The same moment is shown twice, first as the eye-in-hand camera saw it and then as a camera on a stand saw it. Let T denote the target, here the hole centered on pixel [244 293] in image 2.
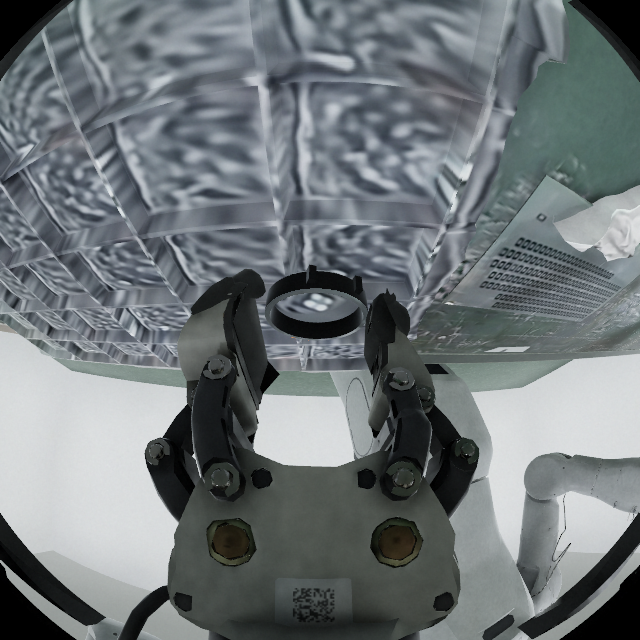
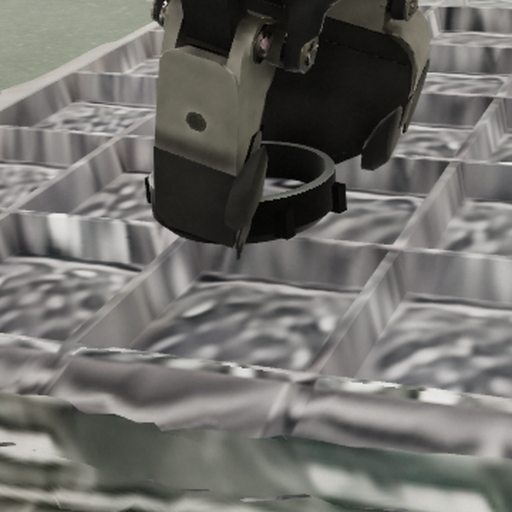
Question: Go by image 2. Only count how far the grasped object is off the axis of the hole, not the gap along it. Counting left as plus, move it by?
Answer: 1.9 mm
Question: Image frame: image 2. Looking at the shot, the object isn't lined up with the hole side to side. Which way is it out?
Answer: Right
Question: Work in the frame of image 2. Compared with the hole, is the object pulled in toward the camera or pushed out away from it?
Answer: Pushed out
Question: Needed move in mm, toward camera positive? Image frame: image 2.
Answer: 21.4 mm
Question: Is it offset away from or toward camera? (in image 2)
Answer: Away
